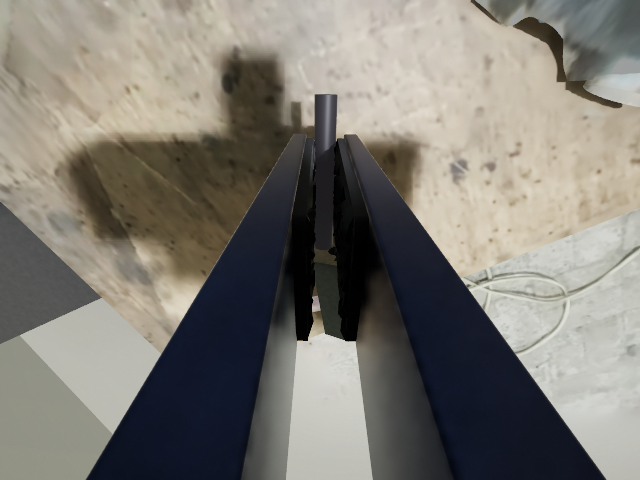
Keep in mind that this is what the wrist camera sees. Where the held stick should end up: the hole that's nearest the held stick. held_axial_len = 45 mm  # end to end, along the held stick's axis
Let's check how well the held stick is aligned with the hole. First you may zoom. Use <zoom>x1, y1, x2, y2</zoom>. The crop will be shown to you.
<zoom>230, 120, 420, 310</zoom>
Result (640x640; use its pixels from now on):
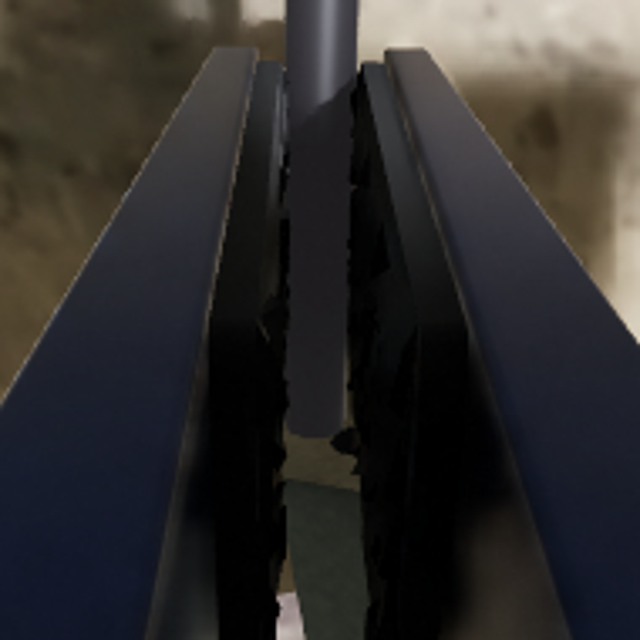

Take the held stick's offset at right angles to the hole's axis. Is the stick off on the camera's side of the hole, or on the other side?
the camera's side

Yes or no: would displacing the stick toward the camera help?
No

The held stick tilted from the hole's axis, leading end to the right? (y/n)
no
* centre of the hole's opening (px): (360, 439)
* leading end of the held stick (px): (314, 423)
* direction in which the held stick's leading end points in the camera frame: [-0.01, 0.88, 0.47]
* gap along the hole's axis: 7 mm
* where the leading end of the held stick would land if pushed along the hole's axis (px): (323, 480)
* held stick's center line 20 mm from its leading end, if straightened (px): (283, 229)
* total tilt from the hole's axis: 9 degrees
